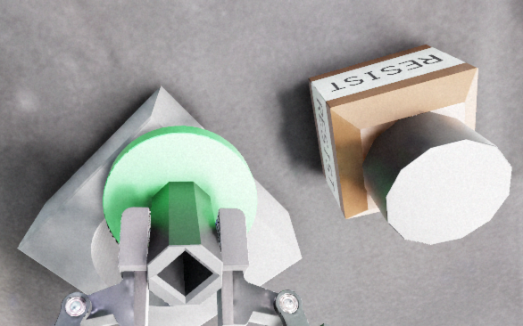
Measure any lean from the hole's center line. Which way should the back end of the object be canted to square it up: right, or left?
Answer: It should be canted left.
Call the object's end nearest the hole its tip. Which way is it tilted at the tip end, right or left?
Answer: left
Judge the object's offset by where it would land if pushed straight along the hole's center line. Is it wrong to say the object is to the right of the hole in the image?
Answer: No
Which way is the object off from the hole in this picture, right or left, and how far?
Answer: Right, 5.1 mm
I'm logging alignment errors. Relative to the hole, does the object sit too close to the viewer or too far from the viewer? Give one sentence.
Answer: It sits too close to the viewer.
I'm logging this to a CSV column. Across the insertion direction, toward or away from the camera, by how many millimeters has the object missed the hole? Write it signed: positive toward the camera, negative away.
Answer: 33.1
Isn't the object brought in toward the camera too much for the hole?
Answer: Yes
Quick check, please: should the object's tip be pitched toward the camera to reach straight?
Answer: Yes
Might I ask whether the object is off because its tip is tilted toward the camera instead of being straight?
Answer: No
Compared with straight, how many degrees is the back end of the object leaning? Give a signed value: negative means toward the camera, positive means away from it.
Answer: -4.7°
